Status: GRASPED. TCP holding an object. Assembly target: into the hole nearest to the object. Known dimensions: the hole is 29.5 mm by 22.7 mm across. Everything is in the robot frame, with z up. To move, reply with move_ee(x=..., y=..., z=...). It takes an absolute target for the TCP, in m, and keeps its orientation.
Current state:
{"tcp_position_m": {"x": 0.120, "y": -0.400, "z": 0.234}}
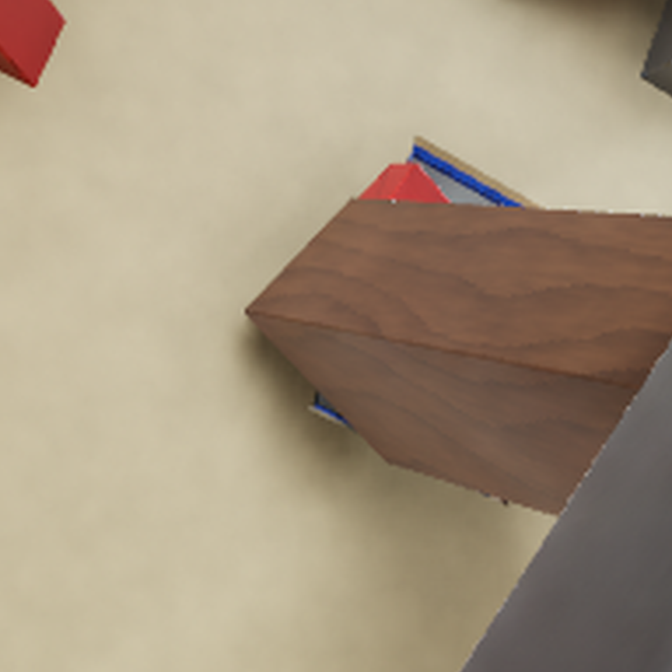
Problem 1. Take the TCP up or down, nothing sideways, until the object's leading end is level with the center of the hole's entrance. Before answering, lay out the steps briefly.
Now at {"x": 0.120, "y": -0.400, "z": 0.234}
Move by {"x": 0.000, "y": 0.000, "z": -0.006}
x: 0.120 + 0.000 = 0.120
y: -0.400 + 0.000 = -0.400
z: 0.234 - 0.006 = 0.228
Final answer: move_ee(x=0.120, y=-0.400, z=0.228)
